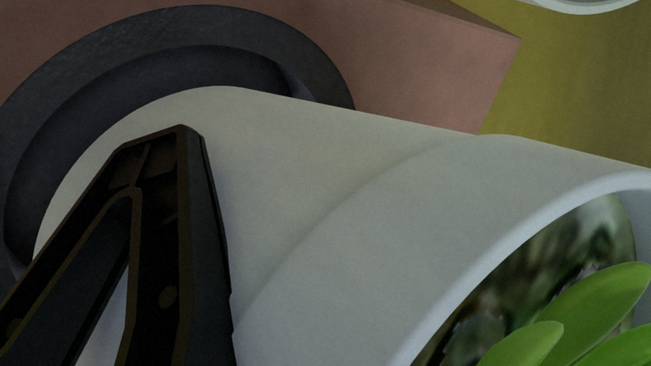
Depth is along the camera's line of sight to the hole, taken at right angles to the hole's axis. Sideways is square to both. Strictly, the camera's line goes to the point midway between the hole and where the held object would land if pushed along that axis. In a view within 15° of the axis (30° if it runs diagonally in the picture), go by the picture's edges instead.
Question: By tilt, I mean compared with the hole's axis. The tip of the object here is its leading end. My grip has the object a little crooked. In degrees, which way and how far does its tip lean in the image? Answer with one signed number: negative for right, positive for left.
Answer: 11.9°
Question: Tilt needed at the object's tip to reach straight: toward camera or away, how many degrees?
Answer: Toward, 3.2°
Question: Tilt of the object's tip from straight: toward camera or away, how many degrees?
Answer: Away, 3.2°
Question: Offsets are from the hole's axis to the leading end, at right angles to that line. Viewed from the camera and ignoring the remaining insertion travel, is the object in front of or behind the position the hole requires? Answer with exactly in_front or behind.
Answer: behind
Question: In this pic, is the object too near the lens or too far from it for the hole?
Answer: Too far
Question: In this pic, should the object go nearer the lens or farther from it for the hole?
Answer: Nearer
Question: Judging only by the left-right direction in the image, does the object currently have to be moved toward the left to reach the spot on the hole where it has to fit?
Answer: No
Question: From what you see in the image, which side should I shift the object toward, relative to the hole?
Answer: The right
